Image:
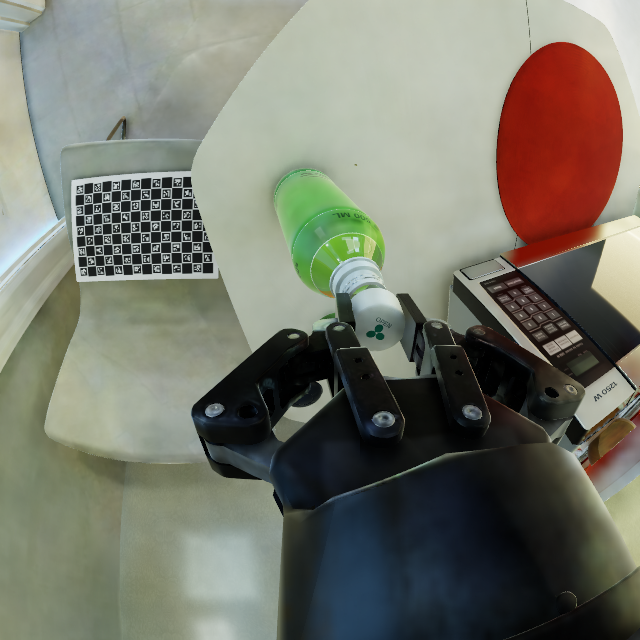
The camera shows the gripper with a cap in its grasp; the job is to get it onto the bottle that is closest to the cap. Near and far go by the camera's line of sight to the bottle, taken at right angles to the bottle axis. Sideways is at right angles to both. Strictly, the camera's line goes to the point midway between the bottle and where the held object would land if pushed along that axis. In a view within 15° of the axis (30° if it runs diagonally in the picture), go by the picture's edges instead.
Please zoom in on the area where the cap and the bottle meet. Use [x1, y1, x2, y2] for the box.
[320, 240, 430, 350]
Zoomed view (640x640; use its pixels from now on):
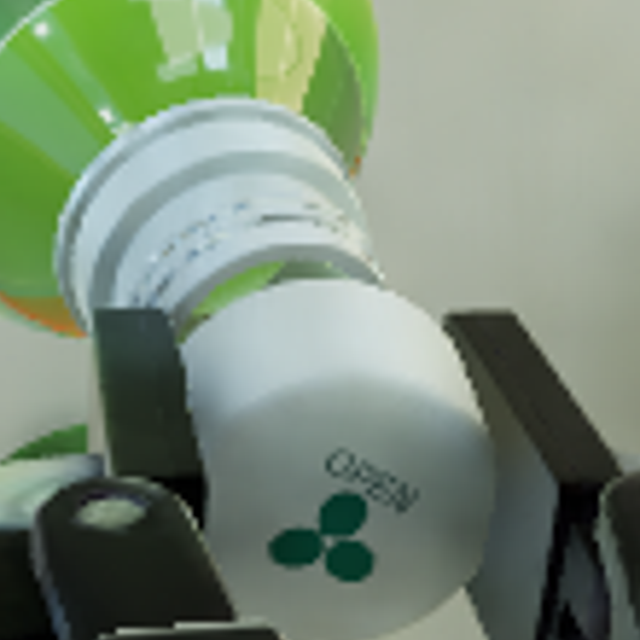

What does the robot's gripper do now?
Tilt the cap's rear end 8° right and 11° away from the camera, pivoting on its leading end. Move the cap 3.5 mm towards the camera. Then slide it straight on.
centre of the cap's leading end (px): (310, 414)
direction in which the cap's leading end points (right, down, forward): [0.00, -0.55, 0.83]
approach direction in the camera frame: [-0.22, -0.62, 0.76]
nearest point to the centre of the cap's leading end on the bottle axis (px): (296, 390)
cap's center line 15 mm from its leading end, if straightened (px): (368, 516)
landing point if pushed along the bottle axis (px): (288, 377)
